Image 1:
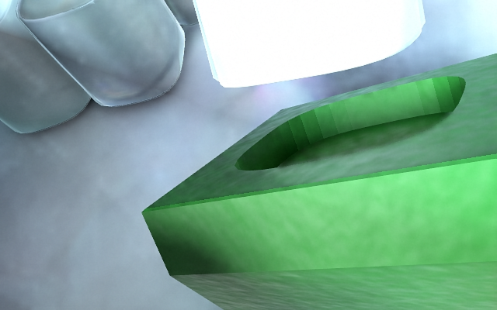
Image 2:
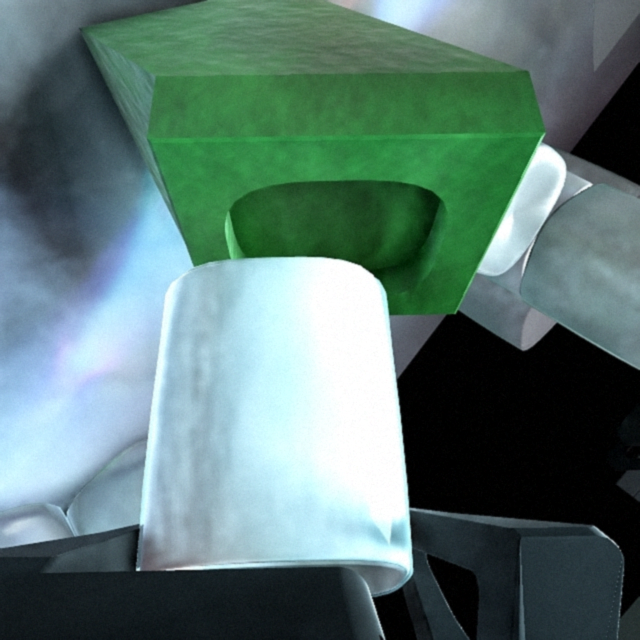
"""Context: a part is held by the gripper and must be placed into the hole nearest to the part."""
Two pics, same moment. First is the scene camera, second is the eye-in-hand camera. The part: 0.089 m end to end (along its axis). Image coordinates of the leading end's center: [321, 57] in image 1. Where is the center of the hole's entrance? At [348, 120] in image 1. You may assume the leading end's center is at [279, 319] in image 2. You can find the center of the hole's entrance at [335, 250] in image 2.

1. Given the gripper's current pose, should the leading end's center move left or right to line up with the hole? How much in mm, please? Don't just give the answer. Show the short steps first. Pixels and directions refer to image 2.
Leading end at [279, 319], hole at [335, 250]
Gap along the axis ≈ 21.9 mm
Pushed straight in, it lands at [279, 268]
Its miss has a component of 55.8 px left
Scale that way ≈ 2.69 px/mm
Offset = 55.8 / 2.69 = 20.7 mm
Answer: Right, 20.7 mm

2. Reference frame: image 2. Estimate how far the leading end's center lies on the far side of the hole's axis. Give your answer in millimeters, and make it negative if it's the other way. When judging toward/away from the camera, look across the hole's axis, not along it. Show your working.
Image 2: leading end at [279, 319], hole at [335, 250]
Image 1: leading end at [321, 57], hole at [348, 120]
Let g be the gap along the axis, d the offset away from image 2's camera, and s the offset to the right in image 2
s ≈ -20.8 mm
In image 2 it looks 23.7 mm out along the axis: 0.84 g + 0.55 d + 0.03 s = 23.7
In image 1 it looks -2.5 mm across the axis (right is positive): -0.93 d - 0.37 s = -2.5
Solving: g = 21.8 mm, d = 11.0 mm
Answer: 11.0

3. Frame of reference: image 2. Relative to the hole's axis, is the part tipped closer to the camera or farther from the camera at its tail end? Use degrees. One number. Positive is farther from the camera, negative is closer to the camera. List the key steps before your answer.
If it were straight, the part would be seen about 64° from end-on
It's seen about 57° from end-on
Its tail end leans 64 - 57 = 7° closer to the camera, so its leading end points farther from the camera
Answer: -7
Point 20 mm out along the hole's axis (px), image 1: [331, 66]
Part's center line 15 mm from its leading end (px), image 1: [313, 19]
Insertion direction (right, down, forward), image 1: [0.35, 0.91, 0.23]
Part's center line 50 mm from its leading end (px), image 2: [279, 452]
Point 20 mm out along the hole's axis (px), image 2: [337, 299]
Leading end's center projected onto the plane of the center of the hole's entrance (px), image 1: [338, 109]
